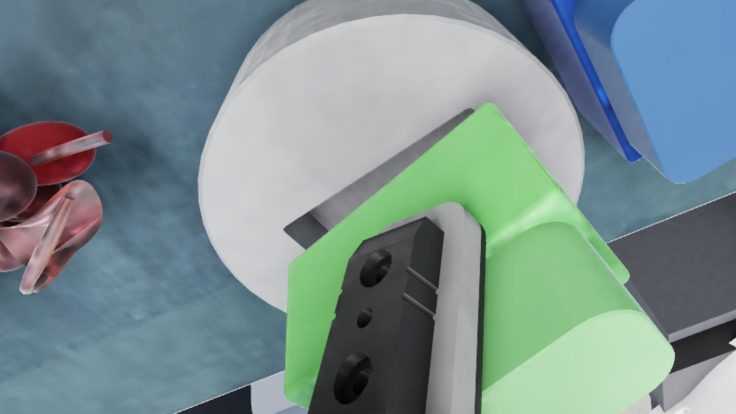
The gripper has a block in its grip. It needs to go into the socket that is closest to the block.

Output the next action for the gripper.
Tilt the block's back end 3.7° to the left, pivoting on its leading end. Turn it 5.4° clockwise, as seen from its back end. Shift the block 4 mm to the left and 9 mm further from the camera. Then slide it straight in.
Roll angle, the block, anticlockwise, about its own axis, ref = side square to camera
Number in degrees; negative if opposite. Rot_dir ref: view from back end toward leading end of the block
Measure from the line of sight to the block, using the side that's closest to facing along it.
23.2
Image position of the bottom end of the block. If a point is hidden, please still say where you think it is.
(424, 219)
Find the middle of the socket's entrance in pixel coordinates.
(406, 206)
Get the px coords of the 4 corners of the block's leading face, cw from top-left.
(285, 263), (489, 97), (553, 179), (373, 317)
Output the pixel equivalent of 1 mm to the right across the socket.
3.3
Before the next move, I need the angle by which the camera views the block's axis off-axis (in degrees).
40.4°
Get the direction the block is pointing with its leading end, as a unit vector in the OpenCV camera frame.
[-0.25, -0.50, 0.83]
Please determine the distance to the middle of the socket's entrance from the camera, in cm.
14.1 cm
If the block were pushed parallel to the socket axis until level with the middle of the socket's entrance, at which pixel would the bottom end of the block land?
(414, 179)
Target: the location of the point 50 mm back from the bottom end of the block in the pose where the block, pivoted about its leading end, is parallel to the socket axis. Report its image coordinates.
(470, 407)
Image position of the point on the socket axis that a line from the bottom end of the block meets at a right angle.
(414, 249)
